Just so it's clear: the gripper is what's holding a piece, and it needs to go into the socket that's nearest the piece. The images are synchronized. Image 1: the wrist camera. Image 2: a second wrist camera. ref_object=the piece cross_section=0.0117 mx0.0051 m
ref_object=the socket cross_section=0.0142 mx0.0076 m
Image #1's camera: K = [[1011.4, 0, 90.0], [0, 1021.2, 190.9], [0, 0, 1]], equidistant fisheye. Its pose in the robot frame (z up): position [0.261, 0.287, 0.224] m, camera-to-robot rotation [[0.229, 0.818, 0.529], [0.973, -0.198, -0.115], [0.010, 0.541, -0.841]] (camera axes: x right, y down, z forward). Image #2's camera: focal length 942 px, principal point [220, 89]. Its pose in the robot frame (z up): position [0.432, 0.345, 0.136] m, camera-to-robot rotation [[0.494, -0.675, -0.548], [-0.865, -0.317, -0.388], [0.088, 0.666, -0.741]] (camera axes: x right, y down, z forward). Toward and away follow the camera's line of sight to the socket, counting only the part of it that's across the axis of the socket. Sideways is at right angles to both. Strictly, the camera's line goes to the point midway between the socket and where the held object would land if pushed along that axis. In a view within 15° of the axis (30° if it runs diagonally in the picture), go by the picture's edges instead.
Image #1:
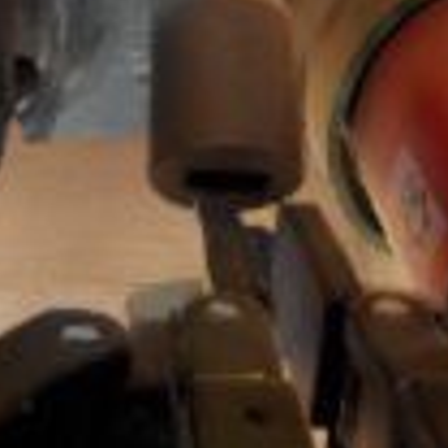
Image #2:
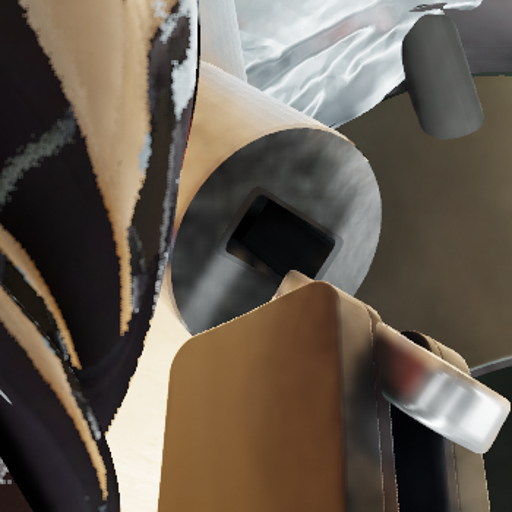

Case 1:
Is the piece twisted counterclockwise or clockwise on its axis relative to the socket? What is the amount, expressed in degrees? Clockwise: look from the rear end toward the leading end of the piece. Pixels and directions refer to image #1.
clockwise, 1 degree
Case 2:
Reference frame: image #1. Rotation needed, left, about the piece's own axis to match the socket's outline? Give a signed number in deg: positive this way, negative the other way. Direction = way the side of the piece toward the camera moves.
1
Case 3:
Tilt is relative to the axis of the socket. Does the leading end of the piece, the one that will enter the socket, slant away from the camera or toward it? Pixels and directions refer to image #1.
toward
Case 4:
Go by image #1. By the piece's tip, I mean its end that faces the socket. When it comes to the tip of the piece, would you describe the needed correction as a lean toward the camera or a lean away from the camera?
Away
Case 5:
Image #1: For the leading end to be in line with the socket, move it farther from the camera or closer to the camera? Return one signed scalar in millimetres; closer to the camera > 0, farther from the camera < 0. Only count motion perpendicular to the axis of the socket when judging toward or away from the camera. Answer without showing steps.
-3
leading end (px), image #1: [245, 227]
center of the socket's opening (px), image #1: [226, 180]
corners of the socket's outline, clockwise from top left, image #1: [191, 169], [268, 173], [260, 191], [186, 187]
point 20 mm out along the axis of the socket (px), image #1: [228, 284]
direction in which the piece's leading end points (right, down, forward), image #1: [0.02, -0.94, 0.34]
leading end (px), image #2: [301, 302]
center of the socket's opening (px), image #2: [282, 245]
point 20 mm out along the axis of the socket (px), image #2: [389, 328]
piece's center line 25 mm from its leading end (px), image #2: [474, 416]
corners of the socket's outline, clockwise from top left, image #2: [259, 192], [338, 241], [303, 294], [222, 249]
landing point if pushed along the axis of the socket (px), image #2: [251, 259]
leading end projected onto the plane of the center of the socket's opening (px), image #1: [243, 174]
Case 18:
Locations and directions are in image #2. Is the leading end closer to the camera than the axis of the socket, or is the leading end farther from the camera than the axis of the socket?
closer
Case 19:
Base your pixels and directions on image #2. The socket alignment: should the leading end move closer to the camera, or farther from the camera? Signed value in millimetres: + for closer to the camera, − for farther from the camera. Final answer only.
-2
